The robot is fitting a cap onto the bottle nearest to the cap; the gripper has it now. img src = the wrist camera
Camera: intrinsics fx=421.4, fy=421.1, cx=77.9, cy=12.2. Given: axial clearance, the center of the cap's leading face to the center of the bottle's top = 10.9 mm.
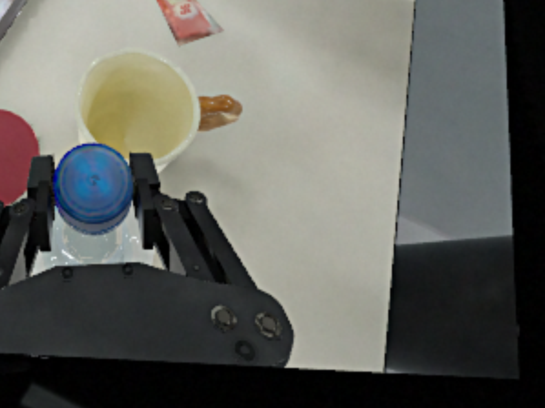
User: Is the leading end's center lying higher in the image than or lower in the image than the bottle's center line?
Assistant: Higher
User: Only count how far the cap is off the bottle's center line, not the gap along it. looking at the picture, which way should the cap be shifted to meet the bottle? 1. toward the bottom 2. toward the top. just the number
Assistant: 1
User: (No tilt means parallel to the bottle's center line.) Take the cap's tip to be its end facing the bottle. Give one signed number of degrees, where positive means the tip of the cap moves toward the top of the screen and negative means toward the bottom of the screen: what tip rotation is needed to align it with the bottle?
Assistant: 10
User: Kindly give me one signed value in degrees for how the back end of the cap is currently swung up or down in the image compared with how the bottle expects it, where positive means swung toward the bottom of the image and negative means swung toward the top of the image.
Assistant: -10°
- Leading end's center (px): (93,194)
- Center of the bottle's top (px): (92,228)
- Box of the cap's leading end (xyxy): [55, 157, 131, 236]
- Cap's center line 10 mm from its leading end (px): (93,185)
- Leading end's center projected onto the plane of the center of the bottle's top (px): (92,198)
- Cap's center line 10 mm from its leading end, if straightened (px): (93,190)
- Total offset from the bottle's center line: 11.4 mm
